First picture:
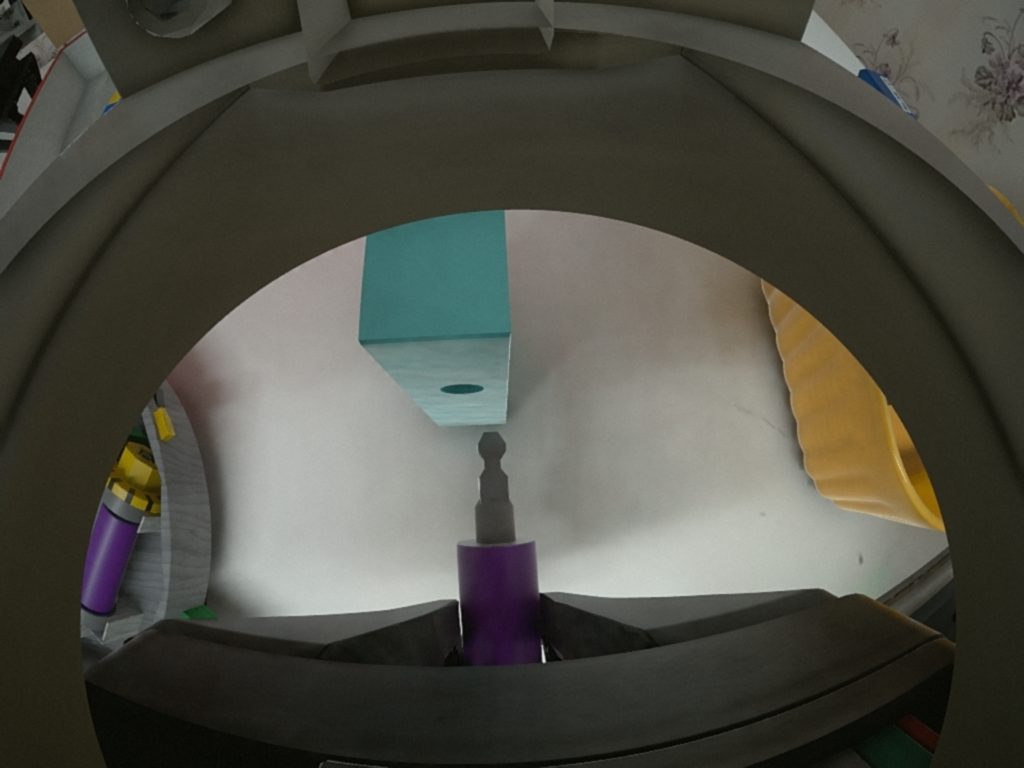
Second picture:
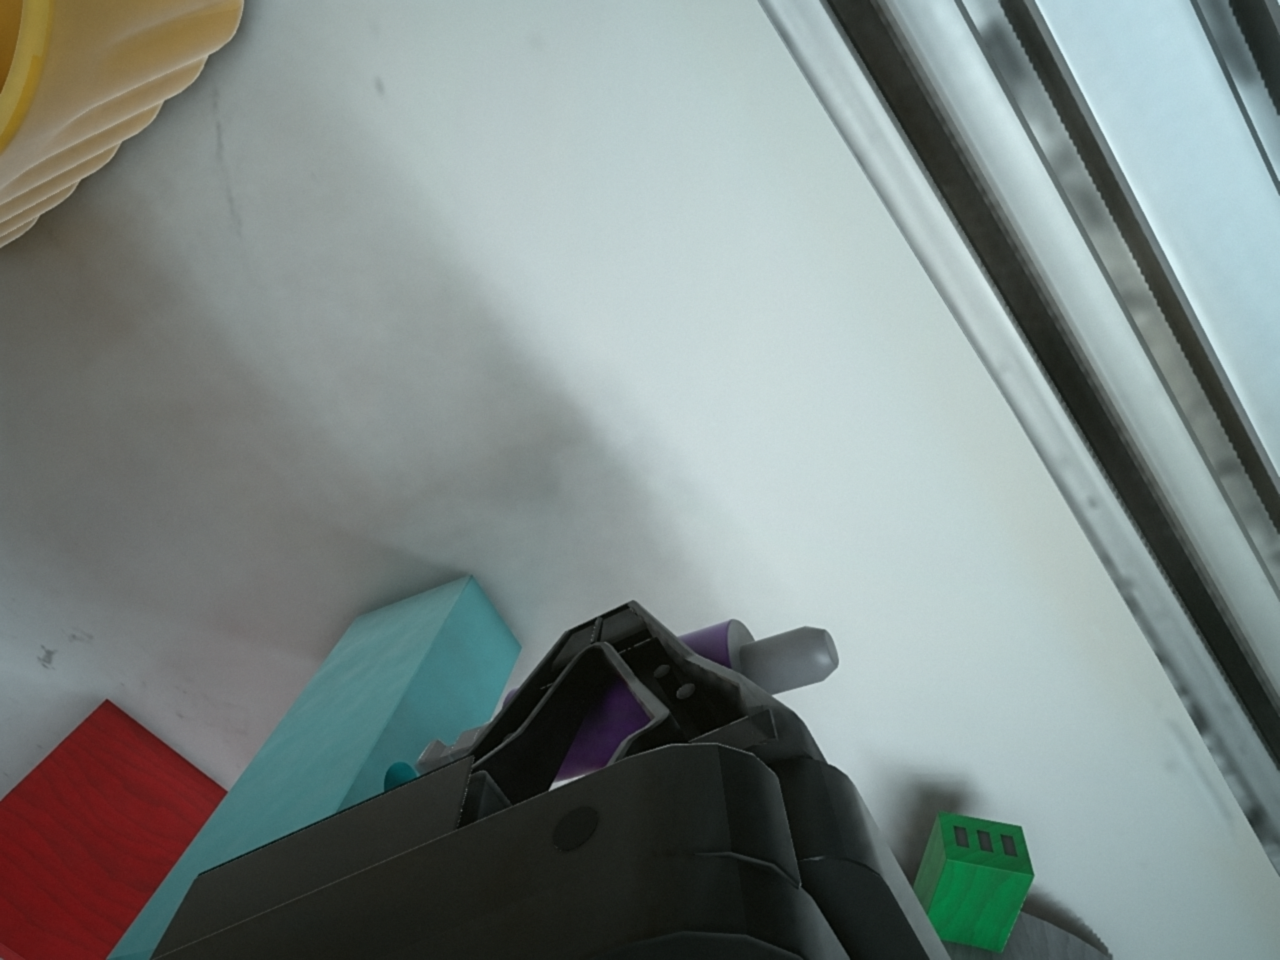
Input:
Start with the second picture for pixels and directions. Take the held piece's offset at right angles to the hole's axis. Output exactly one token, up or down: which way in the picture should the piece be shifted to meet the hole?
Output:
down
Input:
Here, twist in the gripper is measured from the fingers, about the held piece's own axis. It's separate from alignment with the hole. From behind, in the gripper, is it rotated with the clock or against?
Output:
with
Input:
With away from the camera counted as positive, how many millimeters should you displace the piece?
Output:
6.7 mm
